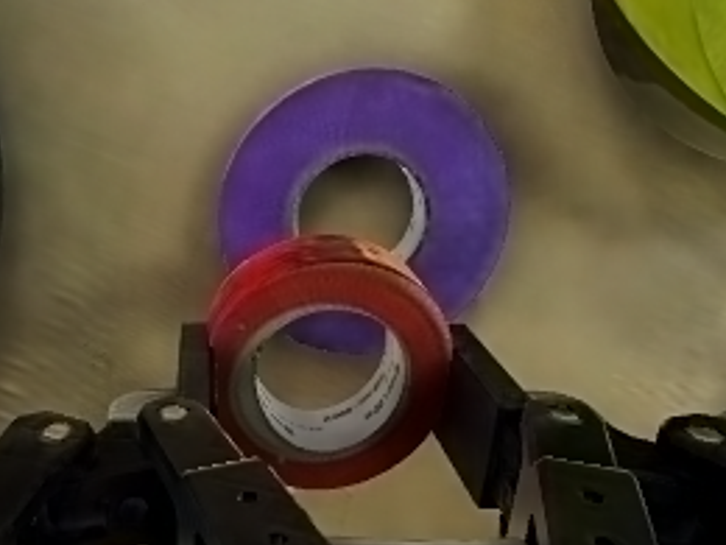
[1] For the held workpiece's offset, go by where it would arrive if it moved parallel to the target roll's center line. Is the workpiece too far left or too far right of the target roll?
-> left
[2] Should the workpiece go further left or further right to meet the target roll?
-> right
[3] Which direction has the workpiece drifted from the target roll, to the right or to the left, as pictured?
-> It has drifted to the left.
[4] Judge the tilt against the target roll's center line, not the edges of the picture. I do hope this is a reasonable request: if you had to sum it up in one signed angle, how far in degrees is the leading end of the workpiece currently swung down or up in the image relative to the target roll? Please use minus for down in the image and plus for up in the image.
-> +7°
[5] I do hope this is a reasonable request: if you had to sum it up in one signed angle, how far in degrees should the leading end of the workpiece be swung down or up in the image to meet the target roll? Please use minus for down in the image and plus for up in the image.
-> -7°
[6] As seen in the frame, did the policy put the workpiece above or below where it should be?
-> Below
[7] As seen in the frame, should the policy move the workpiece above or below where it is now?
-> Above
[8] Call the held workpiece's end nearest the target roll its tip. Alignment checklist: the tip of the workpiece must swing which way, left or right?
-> right
